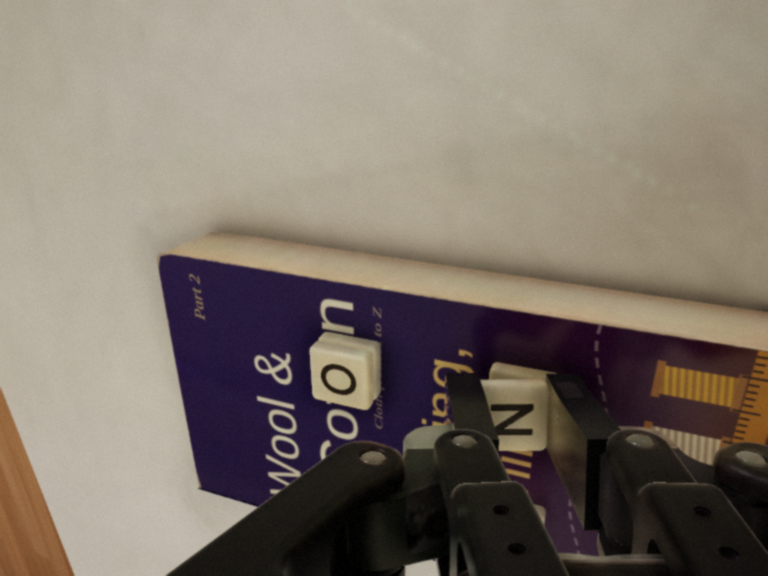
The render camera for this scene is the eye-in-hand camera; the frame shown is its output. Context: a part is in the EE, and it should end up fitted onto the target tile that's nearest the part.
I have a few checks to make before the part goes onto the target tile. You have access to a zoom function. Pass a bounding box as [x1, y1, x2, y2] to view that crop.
[440, 310, 610, 480]
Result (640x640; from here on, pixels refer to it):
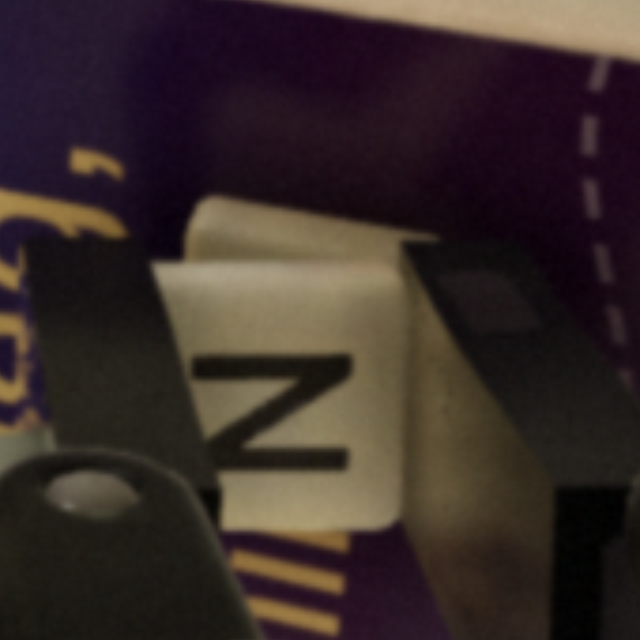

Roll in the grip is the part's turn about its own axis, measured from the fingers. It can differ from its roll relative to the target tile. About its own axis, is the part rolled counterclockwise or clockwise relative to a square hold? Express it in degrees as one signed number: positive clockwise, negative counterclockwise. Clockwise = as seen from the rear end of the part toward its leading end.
-1
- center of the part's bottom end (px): (260, 384)
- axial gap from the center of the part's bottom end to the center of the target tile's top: 6 mm
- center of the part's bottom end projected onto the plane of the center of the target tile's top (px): (275, 335)
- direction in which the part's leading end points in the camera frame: [0.03, -0.26, 0.97]
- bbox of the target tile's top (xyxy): [167, 220, 454, 488]
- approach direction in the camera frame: [0.35, -0.41, 0.84]

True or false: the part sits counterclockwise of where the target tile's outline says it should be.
True.

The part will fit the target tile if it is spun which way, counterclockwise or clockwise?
clockwise

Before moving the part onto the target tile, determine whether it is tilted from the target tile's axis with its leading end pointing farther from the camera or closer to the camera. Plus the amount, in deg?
14° farther

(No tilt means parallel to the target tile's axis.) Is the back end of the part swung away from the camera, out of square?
No

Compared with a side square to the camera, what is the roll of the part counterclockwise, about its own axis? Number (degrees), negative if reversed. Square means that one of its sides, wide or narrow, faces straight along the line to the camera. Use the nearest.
-19

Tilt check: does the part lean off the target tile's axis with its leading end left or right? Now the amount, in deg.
17° left

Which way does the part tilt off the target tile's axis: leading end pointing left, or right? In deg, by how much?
17° left
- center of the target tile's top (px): (305, 355)
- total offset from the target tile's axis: 3 mm
